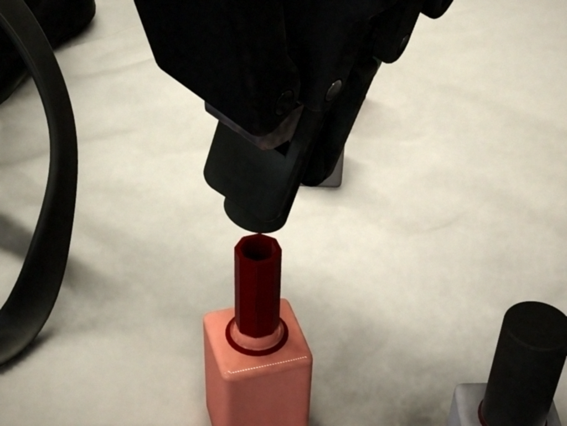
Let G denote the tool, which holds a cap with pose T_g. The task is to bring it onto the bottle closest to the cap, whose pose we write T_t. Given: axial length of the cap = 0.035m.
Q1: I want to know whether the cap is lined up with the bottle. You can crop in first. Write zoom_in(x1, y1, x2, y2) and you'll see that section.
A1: zoom_in(210, 160, 350, 300)
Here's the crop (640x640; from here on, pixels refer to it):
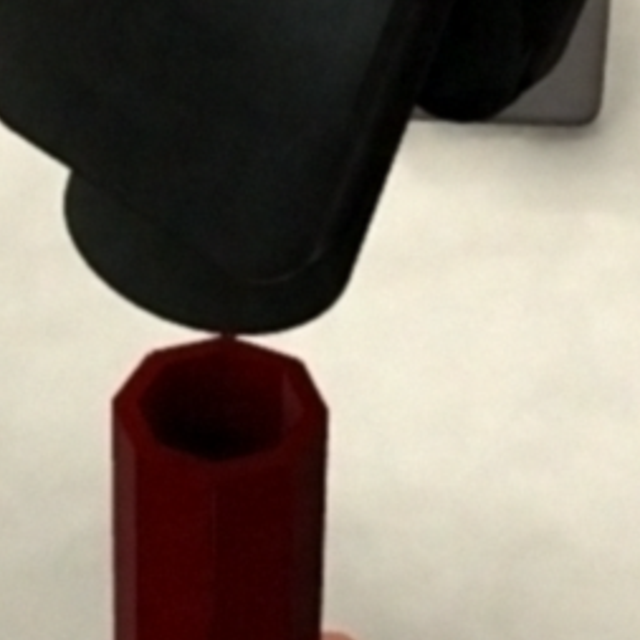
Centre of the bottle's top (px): (220, 405)
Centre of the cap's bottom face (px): (208, 232)
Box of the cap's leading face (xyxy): [61, 129, 352, 340]
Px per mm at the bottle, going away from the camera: 11.4
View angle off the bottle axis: 48.2 degrees
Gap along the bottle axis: 14.3 mm
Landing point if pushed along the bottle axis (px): (206, 420)

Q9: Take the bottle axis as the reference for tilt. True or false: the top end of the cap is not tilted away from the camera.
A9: True

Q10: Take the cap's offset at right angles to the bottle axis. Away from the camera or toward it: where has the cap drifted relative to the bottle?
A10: Toward it

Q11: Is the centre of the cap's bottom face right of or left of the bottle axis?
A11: Left

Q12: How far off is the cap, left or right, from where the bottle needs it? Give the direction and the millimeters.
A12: 0.8 mm left

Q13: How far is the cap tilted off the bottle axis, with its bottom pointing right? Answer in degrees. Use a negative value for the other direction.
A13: -13.5
